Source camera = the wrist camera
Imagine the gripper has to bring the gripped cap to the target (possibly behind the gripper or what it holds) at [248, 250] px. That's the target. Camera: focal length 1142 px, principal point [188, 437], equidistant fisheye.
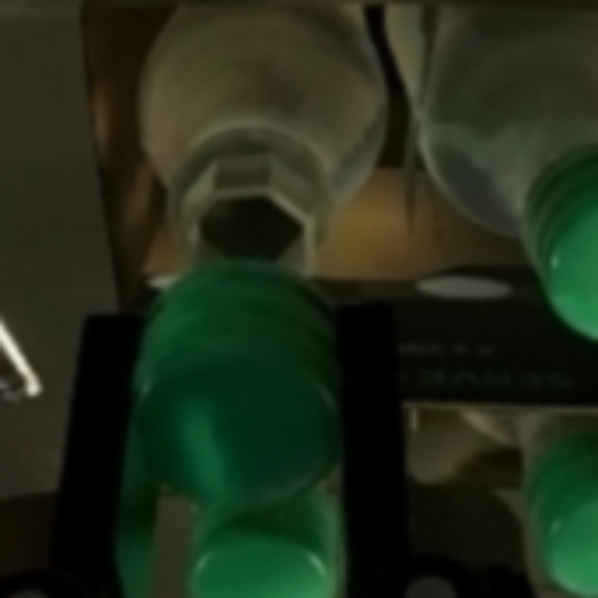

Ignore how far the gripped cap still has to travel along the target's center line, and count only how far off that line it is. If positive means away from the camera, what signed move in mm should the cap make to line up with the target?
-1.6 mm
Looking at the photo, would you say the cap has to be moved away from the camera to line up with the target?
No
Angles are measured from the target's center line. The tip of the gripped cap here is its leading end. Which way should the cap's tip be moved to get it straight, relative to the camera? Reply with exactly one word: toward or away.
away
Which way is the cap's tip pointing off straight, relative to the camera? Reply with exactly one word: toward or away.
toward
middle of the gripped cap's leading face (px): [244, 347]
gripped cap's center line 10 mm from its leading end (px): [241, 394]
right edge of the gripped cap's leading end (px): [347, 355]
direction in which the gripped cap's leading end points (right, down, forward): [0.07, -0.61, 0.79]
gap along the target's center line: 25.2 mm
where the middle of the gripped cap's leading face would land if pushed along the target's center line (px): [251, 260]
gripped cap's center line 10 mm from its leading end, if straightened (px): [241, 389]
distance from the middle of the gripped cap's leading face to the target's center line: 1.7 mm
